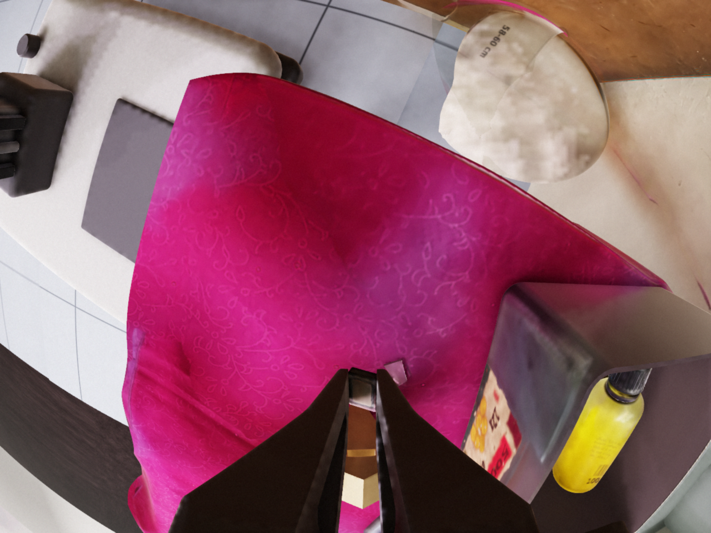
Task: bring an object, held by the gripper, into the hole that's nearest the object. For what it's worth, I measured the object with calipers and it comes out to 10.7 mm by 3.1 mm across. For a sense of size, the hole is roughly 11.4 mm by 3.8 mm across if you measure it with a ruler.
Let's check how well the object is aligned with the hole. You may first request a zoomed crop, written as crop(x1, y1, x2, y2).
crop(300, 360, 430, 490)
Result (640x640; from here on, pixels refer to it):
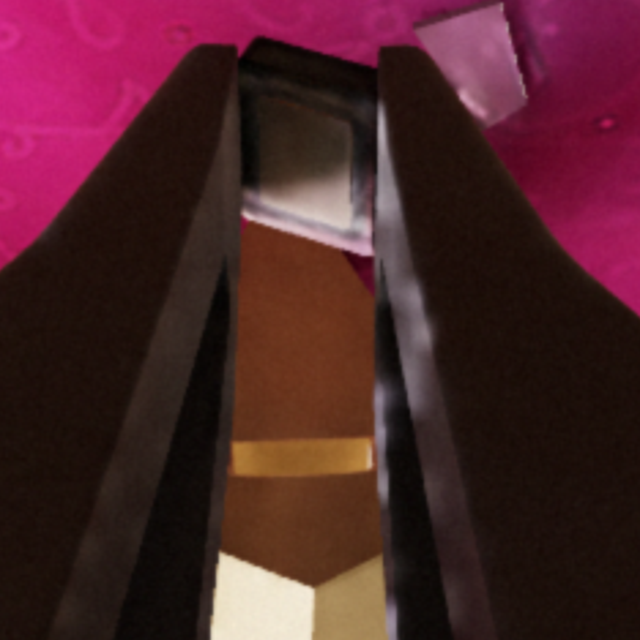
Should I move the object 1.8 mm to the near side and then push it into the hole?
Not yet. That move goes the wrong way. Swing the object's tail end 4 degrees to the far side, pivoting on its leading end. Roll it 28 degrees counterclockwise, as seen from its tail end. Shift the object 1.8 mm to the far side. Then slide it straight in.
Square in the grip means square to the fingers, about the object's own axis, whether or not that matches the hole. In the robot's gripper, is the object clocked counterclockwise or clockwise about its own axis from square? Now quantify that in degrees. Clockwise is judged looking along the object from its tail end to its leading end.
23 degrees clockwise
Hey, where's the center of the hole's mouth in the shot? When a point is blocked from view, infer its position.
[302, 457]
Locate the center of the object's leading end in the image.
[314, 226]
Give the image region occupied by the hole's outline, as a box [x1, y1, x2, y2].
[233, 438, 371, 475]
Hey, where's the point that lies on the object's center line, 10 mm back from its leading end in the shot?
[313, 128]
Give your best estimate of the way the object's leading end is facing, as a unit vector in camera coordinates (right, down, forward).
[0.01, 0.92, 0.39]
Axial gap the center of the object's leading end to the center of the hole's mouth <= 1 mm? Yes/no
no
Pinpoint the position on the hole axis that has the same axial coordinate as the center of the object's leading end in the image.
[307, 210]
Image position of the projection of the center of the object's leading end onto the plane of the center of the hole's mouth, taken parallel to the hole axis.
[308, 473]
